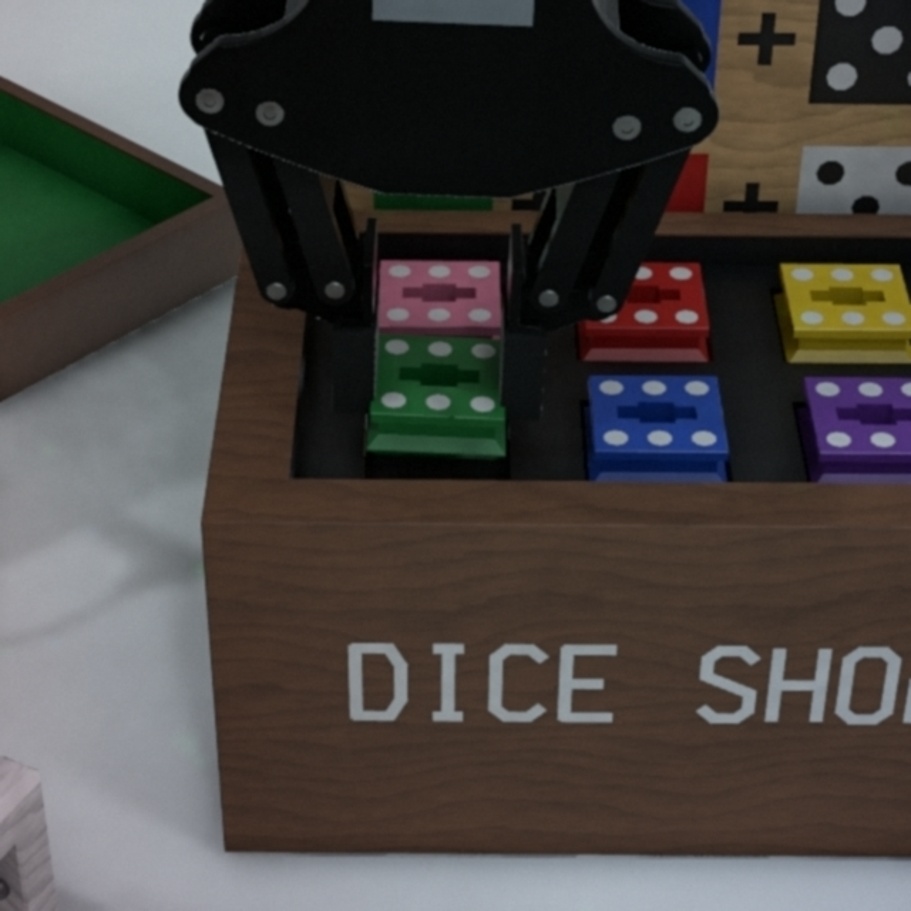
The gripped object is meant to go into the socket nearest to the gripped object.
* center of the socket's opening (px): (437, 440)
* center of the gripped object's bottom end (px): (436, 420)
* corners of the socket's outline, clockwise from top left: (366, 398), (509, 399), (511, 485), (361, 484)
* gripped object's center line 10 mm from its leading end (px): (439, 379)
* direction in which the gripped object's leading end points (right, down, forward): [-0.04, 0.77, 0.63]
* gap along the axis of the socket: 4.1 mm
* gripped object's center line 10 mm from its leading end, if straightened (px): (437, 377)
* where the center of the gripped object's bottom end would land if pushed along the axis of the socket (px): (436, 437)
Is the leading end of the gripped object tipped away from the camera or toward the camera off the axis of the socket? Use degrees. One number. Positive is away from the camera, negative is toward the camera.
3
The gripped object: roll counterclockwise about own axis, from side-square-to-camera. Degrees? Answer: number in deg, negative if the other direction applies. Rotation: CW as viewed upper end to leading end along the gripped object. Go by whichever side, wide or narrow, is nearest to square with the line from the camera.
0
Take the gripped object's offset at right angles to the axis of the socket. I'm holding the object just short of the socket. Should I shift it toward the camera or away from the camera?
I should shift it toward the camera.
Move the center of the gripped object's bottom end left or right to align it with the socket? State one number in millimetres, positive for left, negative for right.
-0.1
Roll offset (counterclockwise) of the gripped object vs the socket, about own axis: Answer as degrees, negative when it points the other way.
-1
